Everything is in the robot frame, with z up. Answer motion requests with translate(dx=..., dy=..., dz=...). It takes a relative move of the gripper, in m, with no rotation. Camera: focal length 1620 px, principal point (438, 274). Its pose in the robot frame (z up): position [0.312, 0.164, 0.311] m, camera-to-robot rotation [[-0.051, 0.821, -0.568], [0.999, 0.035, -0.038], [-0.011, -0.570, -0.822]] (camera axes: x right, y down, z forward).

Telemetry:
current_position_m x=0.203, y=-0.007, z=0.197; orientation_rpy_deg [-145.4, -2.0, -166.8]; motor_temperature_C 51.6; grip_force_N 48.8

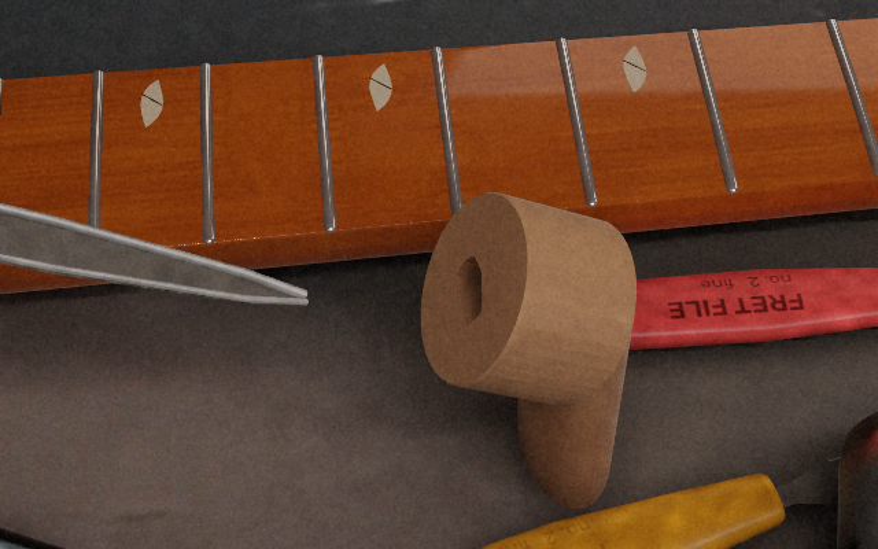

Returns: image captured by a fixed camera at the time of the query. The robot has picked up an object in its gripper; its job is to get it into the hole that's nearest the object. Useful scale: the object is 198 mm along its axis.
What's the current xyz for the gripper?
x=0.203, y=-0.007, z=0.197

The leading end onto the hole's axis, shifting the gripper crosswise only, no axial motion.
translate(dx=-0.008, dy=-0.001, dz=0.001)
